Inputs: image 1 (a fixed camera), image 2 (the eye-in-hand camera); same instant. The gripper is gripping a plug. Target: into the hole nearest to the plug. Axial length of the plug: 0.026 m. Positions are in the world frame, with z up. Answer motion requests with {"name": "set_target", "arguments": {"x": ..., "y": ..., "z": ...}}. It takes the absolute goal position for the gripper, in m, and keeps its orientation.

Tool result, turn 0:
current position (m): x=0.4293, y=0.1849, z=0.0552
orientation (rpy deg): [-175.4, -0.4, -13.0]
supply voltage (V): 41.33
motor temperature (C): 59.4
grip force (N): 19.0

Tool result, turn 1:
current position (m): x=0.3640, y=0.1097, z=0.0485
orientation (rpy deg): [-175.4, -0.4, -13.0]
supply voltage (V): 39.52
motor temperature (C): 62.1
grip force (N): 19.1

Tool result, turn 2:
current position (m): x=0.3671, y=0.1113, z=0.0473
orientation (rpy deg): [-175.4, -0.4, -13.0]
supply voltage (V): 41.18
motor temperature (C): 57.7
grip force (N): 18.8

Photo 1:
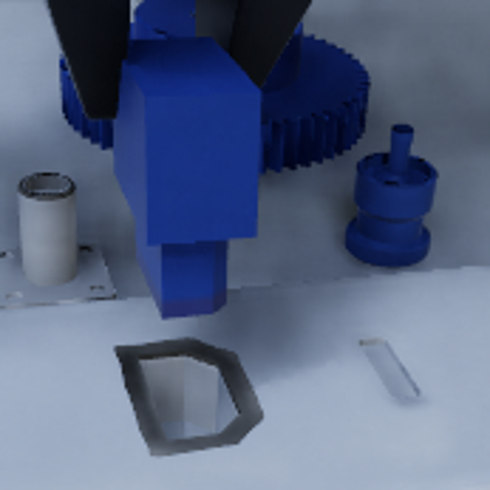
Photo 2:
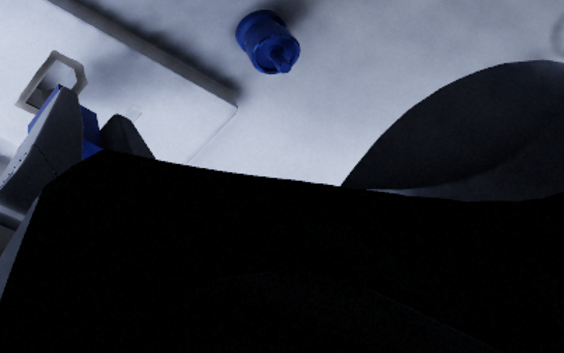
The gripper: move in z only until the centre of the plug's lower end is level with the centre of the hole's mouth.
{"name": "set_target", "arguments": {"x": 0.3671, "y": 0.1113, "z": 0.0325}}
